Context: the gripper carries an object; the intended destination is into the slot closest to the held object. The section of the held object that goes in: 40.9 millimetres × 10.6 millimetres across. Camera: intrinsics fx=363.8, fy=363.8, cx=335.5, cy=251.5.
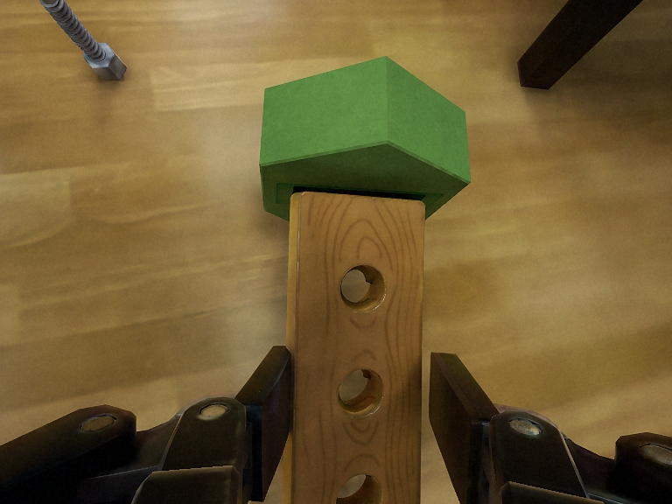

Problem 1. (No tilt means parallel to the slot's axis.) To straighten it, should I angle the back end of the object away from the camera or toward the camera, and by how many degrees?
Toward the camera, 13 degrees

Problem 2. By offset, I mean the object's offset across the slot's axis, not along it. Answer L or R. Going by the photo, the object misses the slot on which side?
R

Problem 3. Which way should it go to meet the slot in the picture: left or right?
Left

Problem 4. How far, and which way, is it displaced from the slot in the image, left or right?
1 mm right

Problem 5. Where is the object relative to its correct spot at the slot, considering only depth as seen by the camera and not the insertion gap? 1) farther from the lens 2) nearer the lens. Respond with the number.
2

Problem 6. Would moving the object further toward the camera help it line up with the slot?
No

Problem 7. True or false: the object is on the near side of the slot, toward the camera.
True
